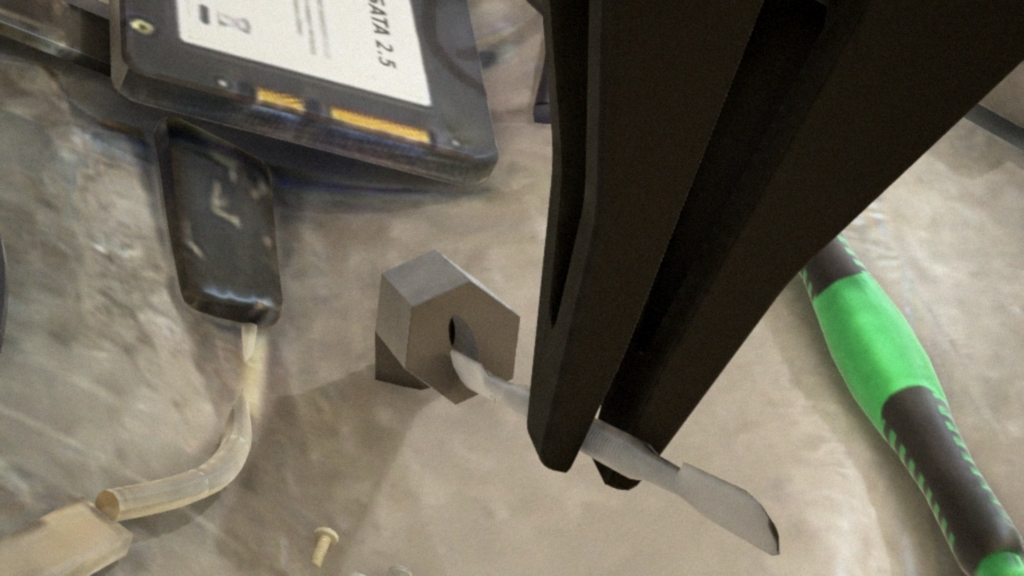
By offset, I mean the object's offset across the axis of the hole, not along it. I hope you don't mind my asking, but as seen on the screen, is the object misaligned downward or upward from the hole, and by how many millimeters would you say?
Downward, 3 mm
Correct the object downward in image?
No
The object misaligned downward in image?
Yes
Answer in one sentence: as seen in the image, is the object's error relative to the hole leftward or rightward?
Its error is leftward.
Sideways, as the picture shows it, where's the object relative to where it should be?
Too far left
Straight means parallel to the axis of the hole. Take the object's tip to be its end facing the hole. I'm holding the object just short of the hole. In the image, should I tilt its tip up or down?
Up
